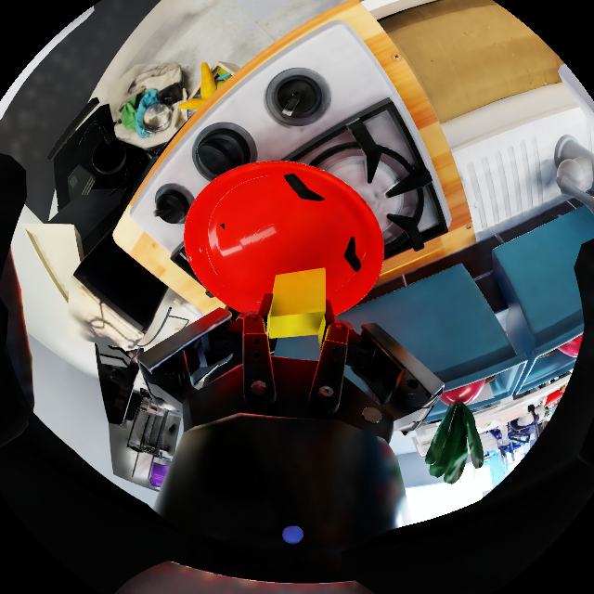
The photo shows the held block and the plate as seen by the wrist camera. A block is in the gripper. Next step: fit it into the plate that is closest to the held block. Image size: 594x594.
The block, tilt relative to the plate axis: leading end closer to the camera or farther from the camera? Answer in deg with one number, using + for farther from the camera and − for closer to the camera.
-2
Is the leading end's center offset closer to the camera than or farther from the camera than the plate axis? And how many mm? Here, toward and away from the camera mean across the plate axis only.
5 mm closer
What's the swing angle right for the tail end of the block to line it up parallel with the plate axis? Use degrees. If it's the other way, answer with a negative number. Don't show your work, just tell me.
-1
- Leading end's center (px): (298, 283)
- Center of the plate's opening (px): (279, 262)
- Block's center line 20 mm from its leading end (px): (296, 303)
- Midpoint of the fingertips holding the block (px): (296, 306)
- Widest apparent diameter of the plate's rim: 198 px
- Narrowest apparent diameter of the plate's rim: 156 px
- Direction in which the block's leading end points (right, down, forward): [0.07, -0.76, 0.64]
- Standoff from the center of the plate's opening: 28 mm
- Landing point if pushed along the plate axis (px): (301, 261)
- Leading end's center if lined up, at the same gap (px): (275, 284)
